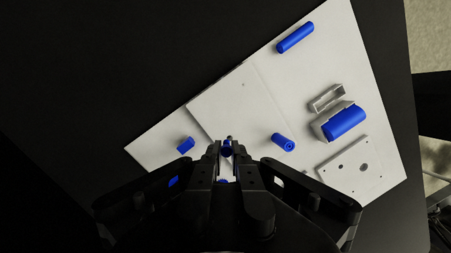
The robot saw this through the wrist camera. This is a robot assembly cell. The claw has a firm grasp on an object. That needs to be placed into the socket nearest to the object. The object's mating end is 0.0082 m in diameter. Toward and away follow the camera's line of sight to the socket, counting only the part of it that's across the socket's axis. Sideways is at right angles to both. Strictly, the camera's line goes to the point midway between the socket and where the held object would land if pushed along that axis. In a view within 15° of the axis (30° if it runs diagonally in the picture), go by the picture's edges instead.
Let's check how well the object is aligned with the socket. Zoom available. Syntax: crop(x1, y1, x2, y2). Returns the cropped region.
crop(170, 80, 270, 180)
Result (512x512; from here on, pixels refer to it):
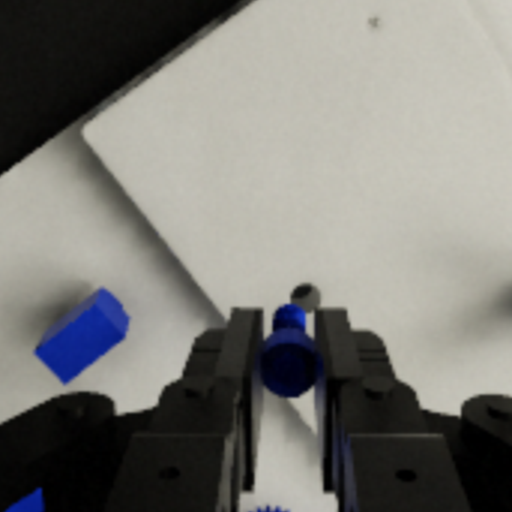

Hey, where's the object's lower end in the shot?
[289, 319]

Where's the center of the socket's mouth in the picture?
[305, 298]

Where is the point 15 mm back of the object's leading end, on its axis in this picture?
[289, 344]

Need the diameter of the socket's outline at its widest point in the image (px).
31

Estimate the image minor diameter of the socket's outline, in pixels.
29

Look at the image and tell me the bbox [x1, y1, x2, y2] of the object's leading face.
[272, 303, 305, 334]

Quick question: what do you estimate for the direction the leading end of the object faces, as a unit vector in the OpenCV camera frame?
[0.01, -0.27, 0.96]

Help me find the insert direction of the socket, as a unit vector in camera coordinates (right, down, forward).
[-0.13, -0.24, 0.96]

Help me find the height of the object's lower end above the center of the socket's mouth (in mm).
29.4

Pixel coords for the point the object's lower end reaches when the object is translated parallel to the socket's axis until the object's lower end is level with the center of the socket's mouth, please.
[275, 283]

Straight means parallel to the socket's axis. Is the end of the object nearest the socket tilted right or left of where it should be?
right

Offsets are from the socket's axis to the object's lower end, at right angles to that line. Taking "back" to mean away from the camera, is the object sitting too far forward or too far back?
too far forward

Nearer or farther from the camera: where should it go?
farther

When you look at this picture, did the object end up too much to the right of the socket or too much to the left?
left

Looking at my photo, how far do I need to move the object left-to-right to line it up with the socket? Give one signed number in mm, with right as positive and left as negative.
+6.2 mm
